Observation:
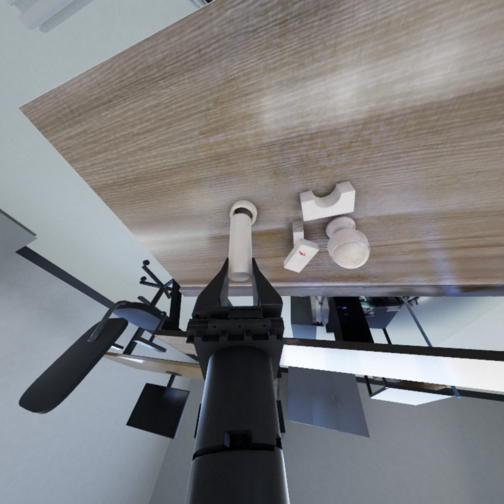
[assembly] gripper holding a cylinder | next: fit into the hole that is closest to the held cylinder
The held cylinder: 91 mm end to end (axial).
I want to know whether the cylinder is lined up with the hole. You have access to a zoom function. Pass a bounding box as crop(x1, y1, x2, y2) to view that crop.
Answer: crop(180, 190, 290, 300)
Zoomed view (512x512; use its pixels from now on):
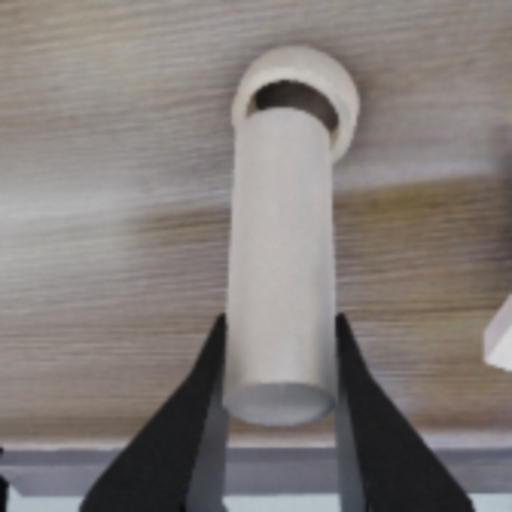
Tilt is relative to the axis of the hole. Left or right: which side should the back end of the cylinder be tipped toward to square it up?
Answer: Left
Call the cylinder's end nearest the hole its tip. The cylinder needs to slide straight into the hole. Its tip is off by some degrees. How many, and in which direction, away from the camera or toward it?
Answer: 10 degrees, toward the camera.
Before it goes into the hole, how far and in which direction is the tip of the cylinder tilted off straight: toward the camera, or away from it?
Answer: 10° toward the camera
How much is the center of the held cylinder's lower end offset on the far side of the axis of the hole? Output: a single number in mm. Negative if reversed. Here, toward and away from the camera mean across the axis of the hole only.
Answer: -1.7
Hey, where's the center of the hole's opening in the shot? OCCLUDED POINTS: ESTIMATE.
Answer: [291, 123]
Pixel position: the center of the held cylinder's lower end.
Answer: [283, 141]
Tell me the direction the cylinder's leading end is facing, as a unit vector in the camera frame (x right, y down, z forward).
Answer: [-0.03, -0.85, 0.52]
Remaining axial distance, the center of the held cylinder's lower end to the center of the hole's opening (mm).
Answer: 13.4 mm
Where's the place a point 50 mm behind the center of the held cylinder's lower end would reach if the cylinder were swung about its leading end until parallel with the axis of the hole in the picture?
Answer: [247, 243]
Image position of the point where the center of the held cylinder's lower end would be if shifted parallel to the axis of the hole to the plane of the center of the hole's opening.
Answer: [290, 119]
